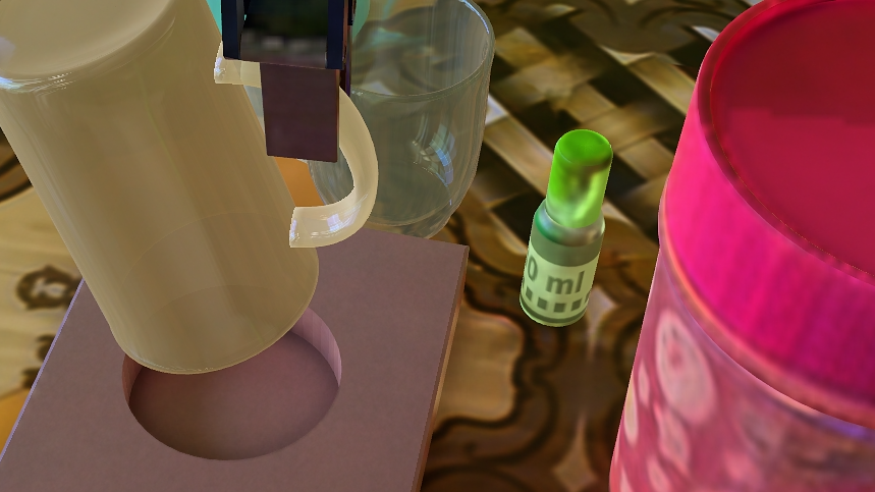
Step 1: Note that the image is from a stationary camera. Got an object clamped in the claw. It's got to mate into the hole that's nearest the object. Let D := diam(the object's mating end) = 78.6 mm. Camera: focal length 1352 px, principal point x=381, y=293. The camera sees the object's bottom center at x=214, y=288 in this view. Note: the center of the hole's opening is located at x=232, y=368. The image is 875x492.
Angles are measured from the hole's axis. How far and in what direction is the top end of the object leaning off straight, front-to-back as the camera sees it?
4° away from the camera
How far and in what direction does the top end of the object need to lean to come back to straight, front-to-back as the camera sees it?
4° toward the camera
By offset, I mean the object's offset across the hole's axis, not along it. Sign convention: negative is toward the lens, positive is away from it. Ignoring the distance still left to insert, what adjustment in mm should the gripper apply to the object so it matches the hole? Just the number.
-15
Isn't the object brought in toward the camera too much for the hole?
No
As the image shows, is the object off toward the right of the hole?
No
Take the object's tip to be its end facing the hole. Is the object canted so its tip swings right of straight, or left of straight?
Right
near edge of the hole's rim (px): x=240, y=459
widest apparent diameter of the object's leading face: 220 px
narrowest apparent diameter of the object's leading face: 151 px
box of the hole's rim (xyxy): [122, 284, 341, 460]
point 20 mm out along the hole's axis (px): x=229, y=334
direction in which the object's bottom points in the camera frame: [0.23, 0.65, 0.73]
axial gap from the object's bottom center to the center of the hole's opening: 29 mm
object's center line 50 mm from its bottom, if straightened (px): x=205, y=190
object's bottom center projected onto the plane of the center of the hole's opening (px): x=218, y=338
